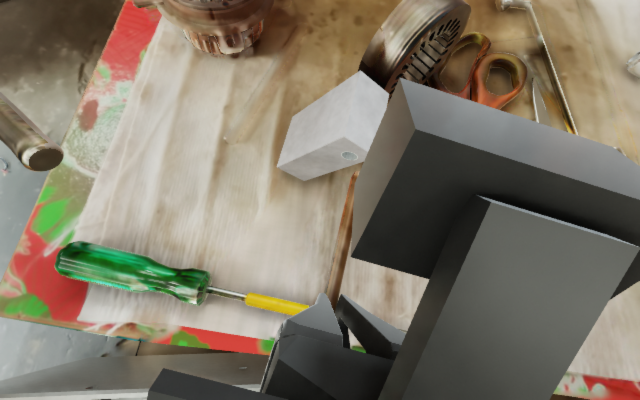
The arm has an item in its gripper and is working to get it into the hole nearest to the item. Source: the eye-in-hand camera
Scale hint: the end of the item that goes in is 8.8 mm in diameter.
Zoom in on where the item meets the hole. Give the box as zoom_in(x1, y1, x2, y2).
zoom_in(300, 120, 400, 220)
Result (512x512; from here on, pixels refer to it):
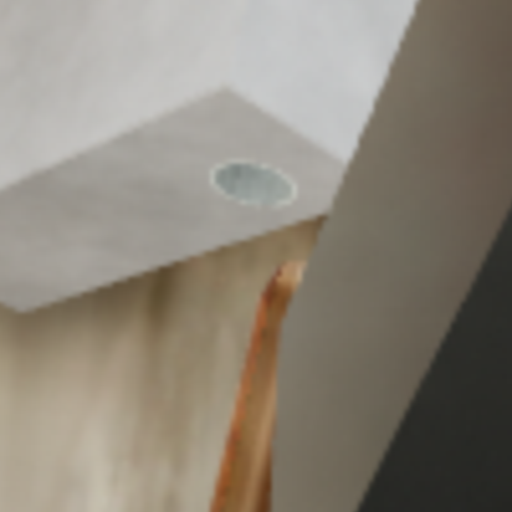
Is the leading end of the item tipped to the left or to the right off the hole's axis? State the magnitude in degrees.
0 degrees
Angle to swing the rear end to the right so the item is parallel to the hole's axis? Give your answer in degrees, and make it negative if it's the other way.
0
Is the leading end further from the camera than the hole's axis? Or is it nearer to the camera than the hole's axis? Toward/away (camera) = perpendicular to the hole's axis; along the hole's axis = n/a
nearer
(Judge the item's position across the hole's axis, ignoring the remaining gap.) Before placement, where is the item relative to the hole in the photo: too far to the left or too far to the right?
It's too far to the right.
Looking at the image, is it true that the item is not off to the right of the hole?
No
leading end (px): [300, 273]
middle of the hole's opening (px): [253, 184]
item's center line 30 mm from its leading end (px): [250, 493]
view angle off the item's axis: 65 degrees
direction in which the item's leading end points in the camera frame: [0.24, -0.92, 0.32]
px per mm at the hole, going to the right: 7.6
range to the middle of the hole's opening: 20.7 cm
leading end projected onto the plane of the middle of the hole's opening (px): [318, 190]
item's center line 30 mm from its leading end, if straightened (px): [252, 493]
